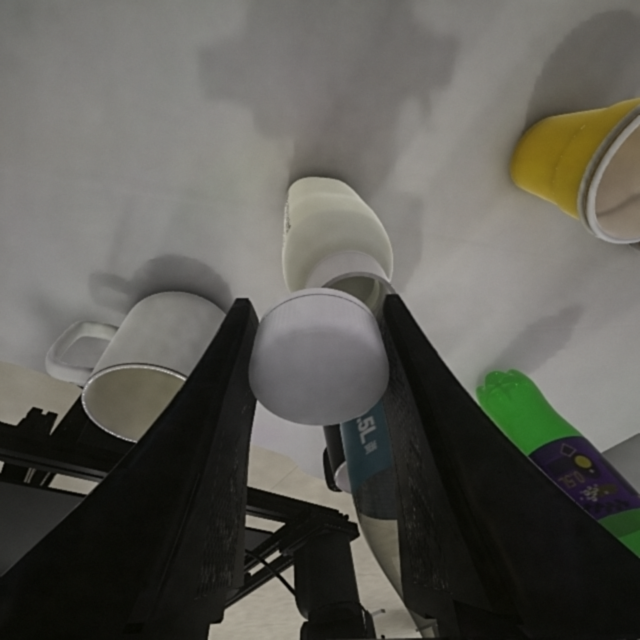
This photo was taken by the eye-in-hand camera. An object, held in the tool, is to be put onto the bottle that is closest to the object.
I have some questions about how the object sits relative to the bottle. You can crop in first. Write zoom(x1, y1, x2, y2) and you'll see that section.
zoom(170, 210, 430, 470)
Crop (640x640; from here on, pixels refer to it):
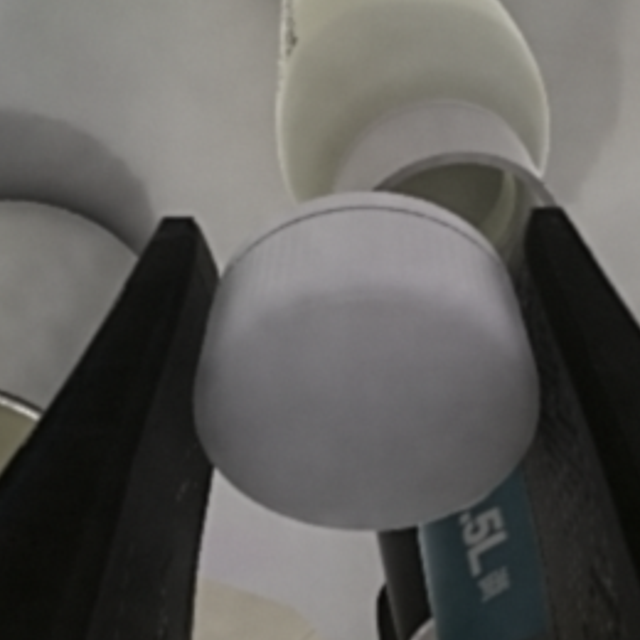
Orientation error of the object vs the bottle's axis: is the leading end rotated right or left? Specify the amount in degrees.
right, 4°
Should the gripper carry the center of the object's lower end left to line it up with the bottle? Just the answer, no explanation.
no
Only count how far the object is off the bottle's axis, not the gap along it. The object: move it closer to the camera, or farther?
Farther
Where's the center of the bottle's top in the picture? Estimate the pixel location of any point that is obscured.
[453, 254]
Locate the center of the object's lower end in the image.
[365, 327]
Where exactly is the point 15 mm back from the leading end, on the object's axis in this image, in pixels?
[367, 408]
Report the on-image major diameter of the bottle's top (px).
225 px
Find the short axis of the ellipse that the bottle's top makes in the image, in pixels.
184 px
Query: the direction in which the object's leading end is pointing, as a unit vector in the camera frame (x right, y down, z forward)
[-0.02, -0.54, 0.84]
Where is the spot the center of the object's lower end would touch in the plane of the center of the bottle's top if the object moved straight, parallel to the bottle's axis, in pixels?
[354, 257]
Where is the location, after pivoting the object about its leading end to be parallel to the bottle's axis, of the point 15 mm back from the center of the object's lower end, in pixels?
[377, 409]
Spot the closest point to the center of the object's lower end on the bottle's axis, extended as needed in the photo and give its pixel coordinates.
[477, 321]
